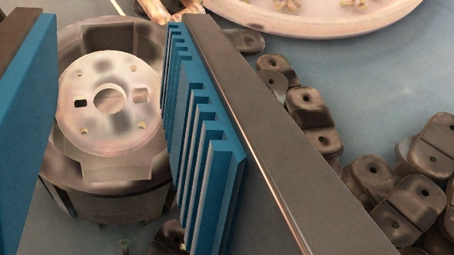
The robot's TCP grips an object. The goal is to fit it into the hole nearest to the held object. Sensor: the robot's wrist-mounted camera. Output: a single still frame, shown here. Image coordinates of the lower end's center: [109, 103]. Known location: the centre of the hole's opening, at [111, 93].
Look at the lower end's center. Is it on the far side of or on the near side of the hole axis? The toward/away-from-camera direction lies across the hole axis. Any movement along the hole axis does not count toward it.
Near side

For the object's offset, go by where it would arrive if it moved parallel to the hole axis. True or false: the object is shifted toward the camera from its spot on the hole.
True

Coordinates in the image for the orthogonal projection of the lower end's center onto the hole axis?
[111, 88]

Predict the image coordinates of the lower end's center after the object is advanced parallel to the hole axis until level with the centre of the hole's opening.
[109, 107]

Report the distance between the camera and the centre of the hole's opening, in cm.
9.5 cm

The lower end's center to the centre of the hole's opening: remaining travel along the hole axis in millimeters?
2.5 mm

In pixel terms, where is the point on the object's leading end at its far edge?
[105, 55]

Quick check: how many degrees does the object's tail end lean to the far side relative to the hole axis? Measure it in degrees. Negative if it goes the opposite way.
-5.8

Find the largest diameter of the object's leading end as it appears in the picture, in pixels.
110

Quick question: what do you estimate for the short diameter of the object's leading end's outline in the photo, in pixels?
101

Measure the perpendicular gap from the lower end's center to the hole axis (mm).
4.1
